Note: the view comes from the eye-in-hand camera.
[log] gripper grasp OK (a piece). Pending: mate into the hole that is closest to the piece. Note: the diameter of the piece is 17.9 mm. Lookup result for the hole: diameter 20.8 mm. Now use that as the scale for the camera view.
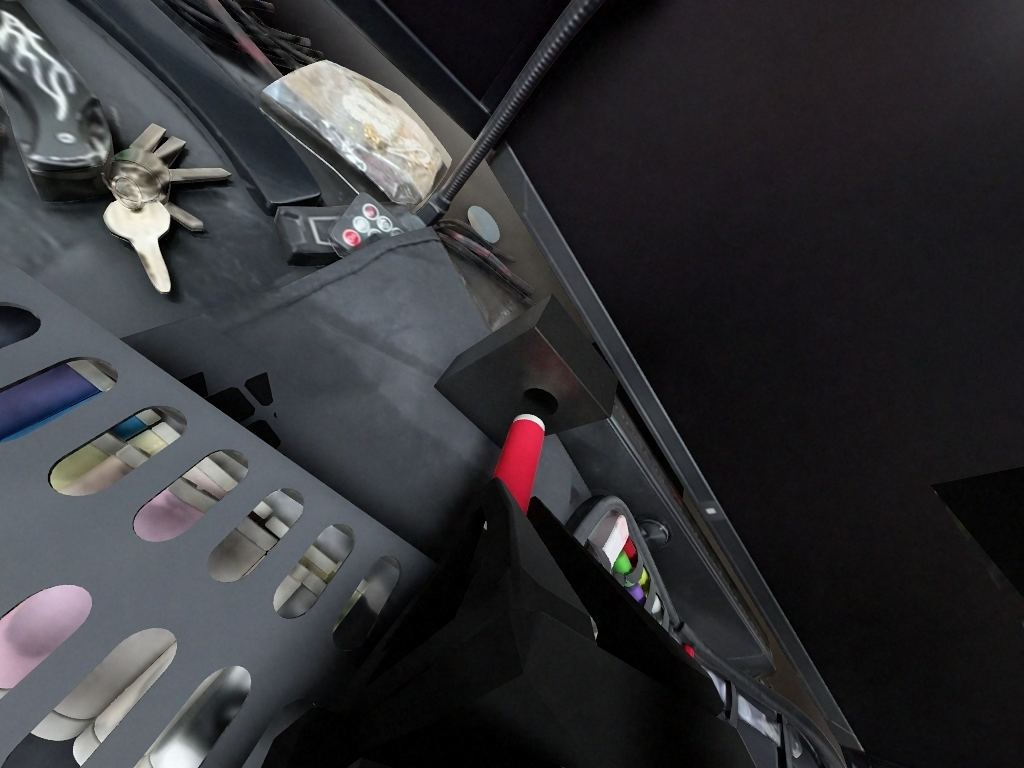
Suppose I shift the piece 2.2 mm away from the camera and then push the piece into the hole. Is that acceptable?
No. That move goes the wrong way. Swing the piece's back end 4.5 deg left and 8.2 deg away from the camera, pivoting on its leading end. Move the piece 2.2 mm towards the camera. Then slide it straight in.
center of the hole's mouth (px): (539, 402)
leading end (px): (528, 425)
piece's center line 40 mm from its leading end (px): (510, 489)
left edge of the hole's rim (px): (522, 395)
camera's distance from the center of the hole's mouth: 18.2 cm
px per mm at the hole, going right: 1.8
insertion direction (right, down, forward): [0.34, -0.65, 0.68]
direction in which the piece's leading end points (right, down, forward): [0.24, -0.58, 0.78]
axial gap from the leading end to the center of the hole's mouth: 16.0 mm
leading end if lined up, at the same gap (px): (530, 423)
